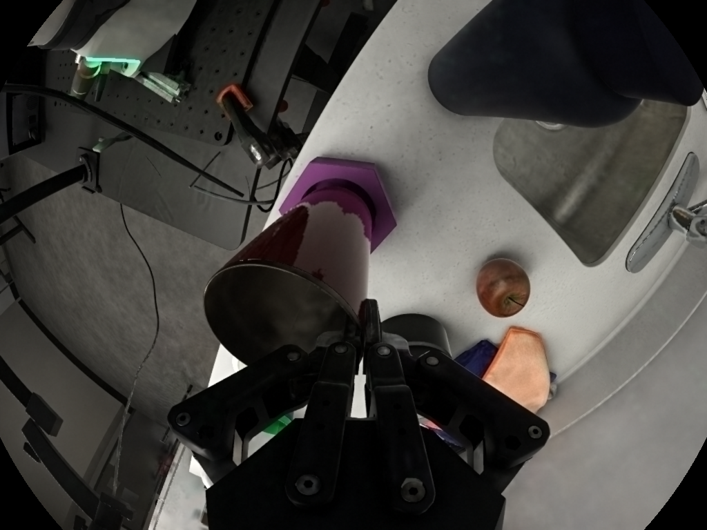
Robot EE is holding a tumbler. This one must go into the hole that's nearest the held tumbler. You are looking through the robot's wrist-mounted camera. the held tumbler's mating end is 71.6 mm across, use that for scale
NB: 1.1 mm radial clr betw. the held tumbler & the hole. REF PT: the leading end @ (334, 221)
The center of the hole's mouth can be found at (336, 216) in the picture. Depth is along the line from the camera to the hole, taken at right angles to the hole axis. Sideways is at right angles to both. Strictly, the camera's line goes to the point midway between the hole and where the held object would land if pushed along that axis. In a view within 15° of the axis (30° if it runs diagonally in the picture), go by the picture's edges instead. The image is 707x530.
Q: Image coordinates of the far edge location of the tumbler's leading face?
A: (323, 251)
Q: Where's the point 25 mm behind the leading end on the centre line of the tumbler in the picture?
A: (328, 233)
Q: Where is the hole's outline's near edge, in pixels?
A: (350, 181)
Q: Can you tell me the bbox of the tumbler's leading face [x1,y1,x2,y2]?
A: [298, 185, 371, 253]
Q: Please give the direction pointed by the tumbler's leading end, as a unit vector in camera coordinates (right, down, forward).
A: [0.15, -0.54, 0.83]
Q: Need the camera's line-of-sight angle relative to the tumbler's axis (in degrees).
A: 27°
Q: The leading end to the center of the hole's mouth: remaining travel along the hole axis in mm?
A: 4.1 mm
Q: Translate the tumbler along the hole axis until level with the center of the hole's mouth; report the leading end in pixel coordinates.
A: (335, 220)
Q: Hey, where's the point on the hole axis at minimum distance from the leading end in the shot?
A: (335, 218)
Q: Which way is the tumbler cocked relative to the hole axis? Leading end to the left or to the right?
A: Right
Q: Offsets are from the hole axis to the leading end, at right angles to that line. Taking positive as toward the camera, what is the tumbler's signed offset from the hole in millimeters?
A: -3.4 mm
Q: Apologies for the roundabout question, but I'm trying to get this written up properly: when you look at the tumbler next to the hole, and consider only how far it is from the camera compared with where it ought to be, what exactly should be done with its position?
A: Move it closer to the camera
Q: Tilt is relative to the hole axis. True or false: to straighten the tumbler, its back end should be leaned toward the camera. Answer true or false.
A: true
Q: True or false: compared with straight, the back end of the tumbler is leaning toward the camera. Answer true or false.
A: false
